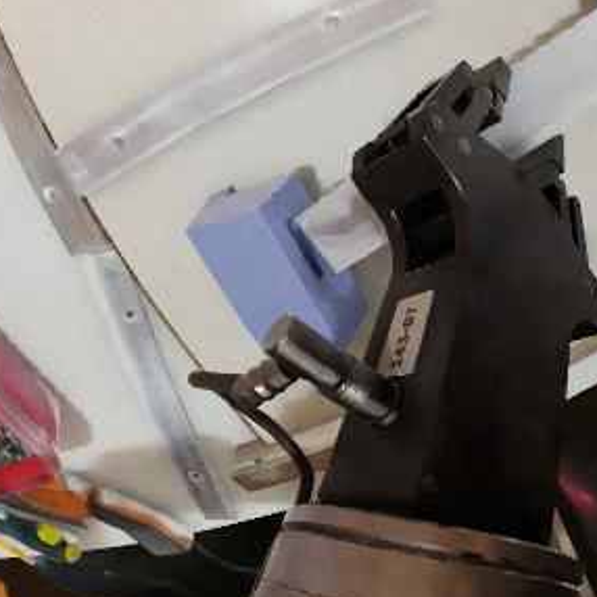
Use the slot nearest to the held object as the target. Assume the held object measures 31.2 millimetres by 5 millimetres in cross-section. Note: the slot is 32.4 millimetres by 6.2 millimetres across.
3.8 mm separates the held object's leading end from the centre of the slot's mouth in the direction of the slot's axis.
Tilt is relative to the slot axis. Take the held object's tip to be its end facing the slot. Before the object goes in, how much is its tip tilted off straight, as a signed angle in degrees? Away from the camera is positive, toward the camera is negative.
+3°
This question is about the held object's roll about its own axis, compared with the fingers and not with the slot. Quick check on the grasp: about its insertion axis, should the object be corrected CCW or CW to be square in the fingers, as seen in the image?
CCW
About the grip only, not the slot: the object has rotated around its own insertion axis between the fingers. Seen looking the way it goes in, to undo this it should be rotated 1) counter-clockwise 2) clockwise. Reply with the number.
1
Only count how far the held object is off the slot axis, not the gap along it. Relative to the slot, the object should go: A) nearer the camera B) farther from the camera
A
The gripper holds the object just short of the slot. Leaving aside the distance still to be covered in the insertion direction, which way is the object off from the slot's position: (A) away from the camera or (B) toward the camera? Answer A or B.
A
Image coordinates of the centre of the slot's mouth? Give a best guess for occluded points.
[305, 249]
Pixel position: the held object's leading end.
[316, 245]
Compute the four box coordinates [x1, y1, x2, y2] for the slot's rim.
[284, 215, 324, 282]
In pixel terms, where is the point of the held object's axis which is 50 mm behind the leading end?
[399, 191]
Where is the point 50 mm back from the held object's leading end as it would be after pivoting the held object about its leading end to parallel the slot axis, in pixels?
[413, 221]
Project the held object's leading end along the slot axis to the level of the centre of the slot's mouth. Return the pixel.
[309, 247]
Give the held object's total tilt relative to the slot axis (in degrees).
15 degrees
